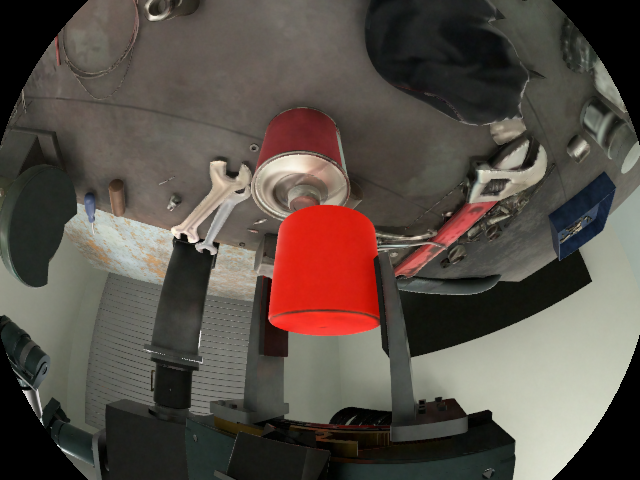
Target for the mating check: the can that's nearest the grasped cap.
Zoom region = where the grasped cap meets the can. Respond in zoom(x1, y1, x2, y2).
zoom(250, 160, 450, 360)
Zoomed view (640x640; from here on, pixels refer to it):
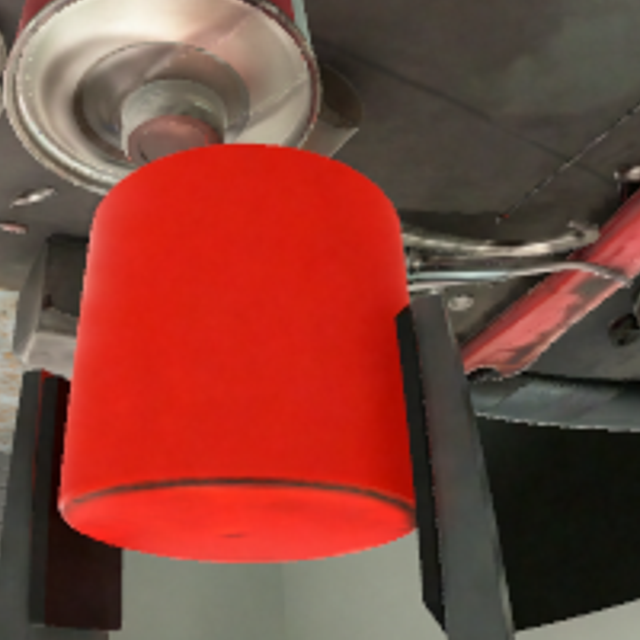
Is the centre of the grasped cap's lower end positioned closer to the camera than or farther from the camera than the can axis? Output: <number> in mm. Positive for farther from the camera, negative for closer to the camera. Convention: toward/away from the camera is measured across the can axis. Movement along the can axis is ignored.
-5
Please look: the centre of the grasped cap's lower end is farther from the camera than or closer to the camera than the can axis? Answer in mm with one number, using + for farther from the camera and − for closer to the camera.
-5
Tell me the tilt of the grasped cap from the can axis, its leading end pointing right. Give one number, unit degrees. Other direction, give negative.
3
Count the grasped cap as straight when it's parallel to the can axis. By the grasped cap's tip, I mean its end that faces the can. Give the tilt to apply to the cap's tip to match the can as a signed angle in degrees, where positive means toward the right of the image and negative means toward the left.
-3°
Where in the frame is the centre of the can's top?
(173, 147)
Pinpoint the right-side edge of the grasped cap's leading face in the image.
(398, 252)
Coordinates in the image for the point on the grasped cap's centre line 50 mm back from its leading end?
(243, 523)
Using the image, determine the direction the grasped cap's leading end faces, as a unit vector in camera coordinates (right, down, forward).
[0.02, -0.82, 0.57]
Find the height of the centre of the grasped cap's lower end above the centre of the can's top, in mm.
30 mm
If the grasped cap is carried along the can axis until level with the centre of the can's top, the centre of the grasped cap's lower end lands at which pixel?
(238, 130)
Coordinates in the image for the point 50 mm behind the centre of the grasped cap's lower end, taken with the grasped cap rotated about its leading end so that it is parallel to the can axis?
(262, 523)
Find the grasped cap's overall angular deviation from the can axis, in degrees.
3 degrees
